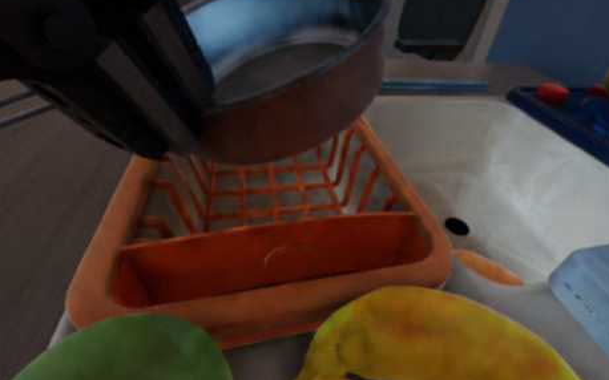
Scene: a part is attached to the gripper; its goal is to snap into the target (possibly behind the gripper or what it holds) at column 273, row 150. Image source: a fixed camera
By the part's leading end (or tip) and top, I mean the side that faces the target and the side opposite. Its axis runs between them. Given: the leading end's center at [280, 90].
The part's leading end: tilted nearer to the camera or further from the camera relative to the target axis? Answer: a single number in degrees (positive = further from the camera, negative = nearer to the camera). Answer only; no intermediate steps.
10
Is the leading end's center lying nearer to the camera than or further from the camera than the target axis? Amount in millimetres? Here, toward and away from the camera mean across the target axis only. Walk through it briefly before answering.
Leading end at [280, 90], target at [273, 150]
Gap along the axis ≈ 28.5 mm
Pushed straight in, it lands at [281, 147]
Its miss has a component of 3.1 px further from the camera
Scale that way ≈ 1.14 px/mm
Offset = 3.1 / 1.14 = 2.7 mm
=> further, 2.7 mm
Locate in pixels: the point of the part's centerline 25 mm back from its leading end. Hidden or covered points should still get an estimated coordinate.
[255, 32]
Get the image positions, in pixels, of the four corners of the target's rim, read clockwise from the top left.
[175, 90], [339, 91], [446, 258], [88, 317]
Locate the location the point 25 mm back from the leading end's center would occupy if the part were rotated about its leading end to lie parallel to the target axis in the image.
[280, 25]
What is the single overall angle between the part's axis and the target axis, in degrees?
23 deg
